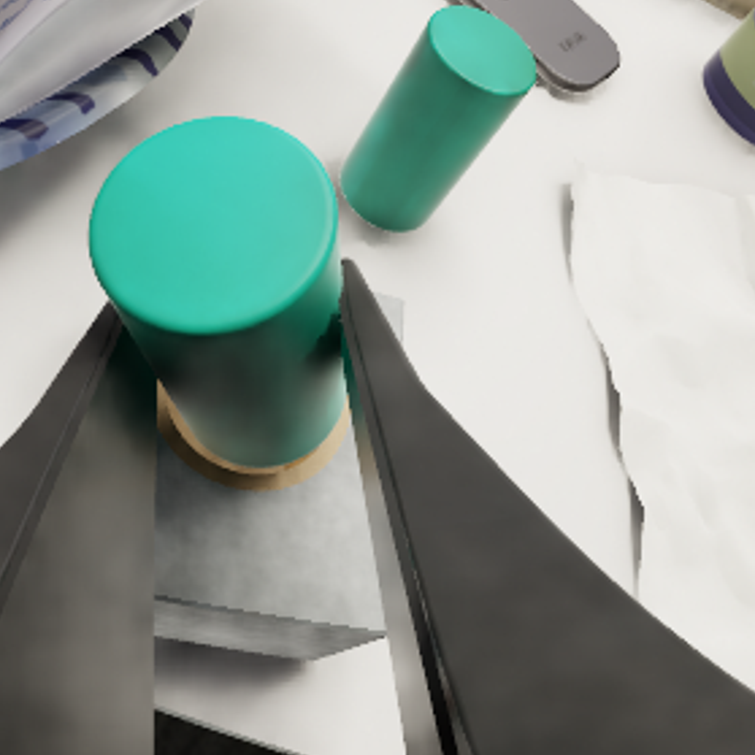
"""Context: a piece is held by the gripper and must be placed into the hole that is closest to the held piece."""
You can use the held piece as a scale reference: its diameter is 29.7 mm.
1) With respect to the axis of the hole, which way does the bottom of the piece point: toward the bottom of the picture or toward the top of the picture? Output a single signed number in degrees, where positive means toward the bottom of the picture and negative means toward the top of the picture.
-4.7

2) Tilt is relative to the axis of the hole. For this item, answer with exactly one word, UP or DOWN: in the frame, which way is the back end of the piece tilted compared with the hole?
DOWN

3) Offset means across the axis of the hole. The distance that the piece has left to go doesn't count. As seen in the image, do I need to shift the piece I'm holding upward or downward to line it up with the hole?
upward

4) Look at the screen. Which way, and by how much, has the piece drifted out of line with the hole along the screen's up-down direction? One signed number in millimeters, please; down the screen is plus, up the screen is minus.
+2.8 mm

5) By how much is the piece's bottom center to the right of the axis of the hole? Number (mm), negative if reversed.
0.0

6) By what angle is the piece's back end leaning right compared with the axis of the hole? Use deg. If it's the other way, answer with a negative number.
-22.4
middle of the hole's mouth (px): (251, 390)
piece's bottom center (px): (263, 388)
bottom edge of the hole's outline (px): (250, 474)
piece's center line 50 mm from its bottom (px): (220, 255)
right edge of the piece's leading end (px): (347, 388)
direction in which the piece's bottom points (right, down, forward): [0.08, 0.43, 0.90]
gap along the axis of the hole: 7.7 mm
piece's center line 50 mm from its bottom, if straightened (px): (372, 237)
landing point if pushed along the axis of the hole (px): (251, 404)
